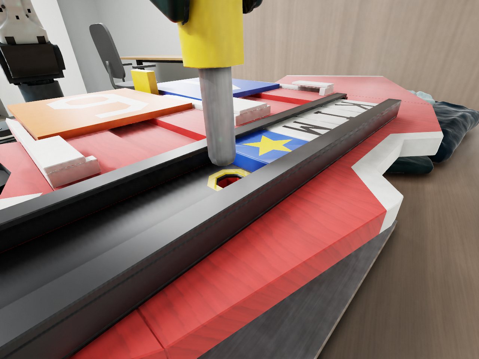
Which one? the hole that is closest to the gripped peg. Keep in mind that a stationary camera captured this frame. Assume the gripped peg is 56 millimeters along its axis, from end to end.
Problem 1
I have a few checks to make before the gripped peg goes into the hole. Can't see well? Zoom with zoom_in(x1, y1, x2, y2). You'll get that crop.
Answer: zoom_in(140, 30, 360, 250)
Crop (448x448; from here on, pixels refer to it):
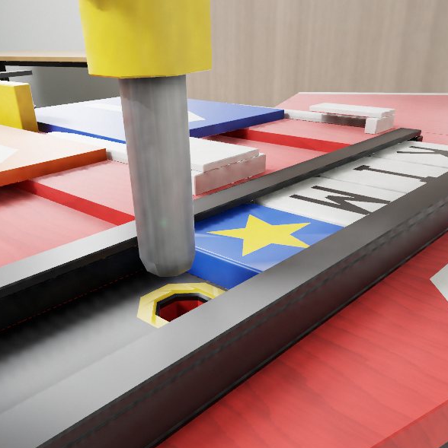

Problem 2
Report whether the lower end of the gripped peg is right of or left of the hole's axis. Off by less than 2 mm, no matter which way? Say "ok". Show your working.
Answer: Bottom at (169, 267), hole at (186, 305)
Gap along the axis ≈ 11.0 mm
Pushed straight in, it lands at (173, 322)
Its miss has a component of 14.0 px left
Scale that way ≈ 5.44 px/mm
Offset = 14.0 / 5.44 = 2.6 mm
So: left

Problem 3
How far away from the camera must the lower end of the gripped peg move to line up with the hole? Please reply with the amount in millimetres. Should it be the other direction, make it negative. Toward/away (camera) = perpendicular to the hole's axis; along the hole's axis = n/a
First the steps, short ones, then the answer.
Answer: Bottom at (169, 267), hole at (186, 305)
Gap along the axis ≈ 11.0 mm
Pushed straight in, it lands at (173, 322)
Its miss has a component of 16.8 px toward the camera
Scale that way ≈ 2.79 px/mm
Offset = 16.8 / 2.79 = 6.0 mm
So: 6.0

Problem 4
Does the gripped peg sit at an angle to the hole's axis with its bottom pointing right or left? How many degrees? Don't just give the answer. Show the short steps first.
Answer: Bottom at (169, 267)
30 mm back along its center line: (152, 70)
If it were straight, that would be at (155, 69)
The difference has a component of 3.5 px left
At about 7.36 px/mm, that's 3.5 / 7.36 = 0.5 mm
Its upper end leans asin(0.5 / 30) = 1° that way, so its bottom points right
So: right, 1 degree

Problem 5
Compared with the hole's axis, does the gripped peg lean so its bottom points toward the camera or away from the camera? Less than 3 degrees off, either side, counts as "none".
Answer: none

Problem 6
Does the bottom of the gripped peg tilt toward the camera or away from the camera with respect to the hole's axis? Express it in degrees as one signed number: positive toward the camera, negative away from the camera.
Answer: -1
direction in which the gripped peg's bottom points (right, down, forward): [0.04, 0.85, 0.52]
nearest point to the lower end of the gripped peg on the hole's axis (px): (183, 252)
